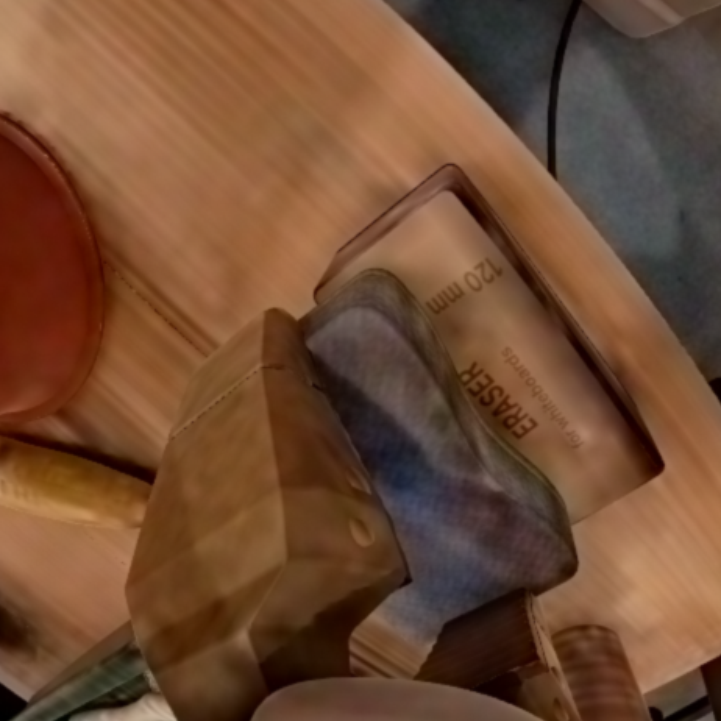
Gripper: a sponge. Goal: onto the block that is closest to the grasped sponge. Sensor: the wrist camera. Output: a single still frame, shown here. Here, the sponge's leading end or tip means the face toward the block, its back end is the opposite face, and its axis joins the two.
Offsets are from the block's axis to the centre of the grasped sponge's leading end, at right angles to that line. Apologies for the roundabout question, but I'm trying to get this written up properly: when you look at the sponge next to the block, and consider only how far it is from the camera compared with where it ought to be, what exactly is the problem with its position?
It's too far from the camera

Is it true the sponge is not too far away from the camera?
No

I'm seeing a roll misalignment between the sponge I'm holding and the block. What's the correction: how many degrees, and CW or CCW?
3° CCW

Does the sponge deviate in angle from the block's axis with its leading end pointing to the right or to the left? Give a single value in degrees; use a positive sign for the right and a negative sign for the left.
0

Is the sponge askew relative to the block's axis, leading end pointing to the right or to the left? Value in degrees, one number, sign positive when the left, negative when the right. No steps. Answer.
0

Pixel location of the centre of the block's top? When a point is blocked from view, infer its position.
(507, 391)

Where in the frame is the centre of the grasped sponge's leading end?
(397, 456)

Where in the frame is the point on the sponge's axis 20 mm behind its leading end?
(393, 492)

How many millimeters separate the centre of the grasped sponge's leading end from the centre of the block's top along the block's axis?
1.7 mm

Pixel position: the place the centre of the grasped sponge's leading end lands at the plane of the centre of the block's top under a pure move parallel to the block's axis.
(397, 453)
